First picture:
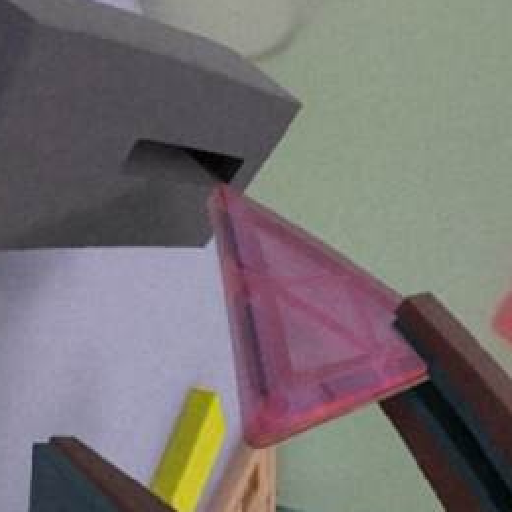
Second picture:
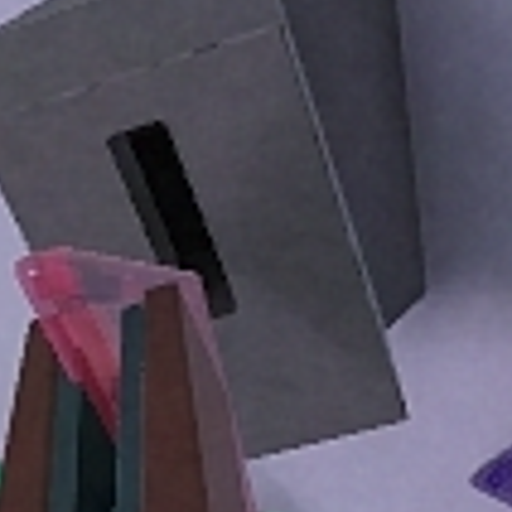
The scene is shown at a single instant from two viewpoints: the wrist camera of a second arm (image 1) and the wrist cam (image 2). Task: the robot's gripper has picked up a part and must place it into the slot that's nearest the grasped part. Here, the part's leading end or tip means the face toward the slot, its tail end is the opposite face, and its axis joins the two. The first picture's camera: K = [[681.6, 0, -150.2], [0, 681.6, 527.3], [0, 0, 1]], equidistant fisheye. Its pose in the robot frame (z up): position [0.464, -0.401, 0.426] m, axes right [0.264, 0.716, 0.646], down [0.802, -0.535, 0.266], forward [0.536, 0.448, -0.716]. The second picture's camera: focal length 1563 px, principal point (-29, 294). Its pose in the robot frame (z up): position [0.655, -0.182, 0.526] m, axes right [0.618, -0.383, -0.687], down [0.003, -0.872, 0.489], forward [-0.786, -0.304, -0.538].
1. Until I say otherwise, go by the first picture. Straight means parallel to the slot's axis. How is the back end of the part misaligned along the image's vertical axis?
Tilted up
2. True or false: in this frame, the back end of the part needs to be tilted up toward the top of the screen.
False
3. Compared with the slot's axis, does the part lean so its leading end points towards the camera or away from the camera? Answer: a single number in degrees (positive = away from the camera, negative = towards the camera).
1.3
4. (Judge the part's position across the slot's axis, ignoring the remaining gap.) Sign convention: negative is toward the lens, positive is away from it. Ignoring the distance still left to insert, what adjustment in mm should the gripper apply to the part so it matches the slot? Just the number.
2.2
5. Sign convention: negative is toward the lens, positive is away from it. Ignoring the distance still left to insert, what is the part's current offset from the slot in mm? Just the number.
-2.2
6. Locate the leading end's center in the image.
(214, 192)
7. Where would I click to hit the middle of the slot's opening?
(187, 165)
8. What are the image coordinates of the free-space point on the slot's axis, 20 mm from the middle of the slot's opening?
(250, 228)
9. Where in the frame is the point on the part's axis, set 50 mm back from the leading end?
(389, 375)
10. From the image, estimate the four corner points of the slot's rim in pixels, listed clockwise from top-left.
(137, 137), (246, 159), (226, 188), (116, 175)
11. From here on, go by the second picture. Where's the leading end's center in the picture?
(180, 280)
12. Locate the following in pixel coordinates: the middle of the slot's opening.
(175, 228)
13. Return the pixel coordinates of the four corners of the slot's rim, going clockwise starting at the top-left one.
(104, 137), (164, 118), (240, 311), (185, 327)
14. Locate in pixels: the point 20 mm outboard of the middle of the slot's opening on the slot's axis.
(184, 312)
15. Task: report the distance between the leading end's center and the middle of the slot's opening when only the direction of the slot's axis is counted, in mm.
9.9 mm
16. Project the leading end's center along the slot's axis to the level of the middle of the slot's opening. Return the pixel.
(176, 239)
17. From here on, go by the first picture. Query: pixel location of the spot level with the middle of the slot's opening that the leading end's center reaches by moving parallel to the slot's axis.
(182, 162)
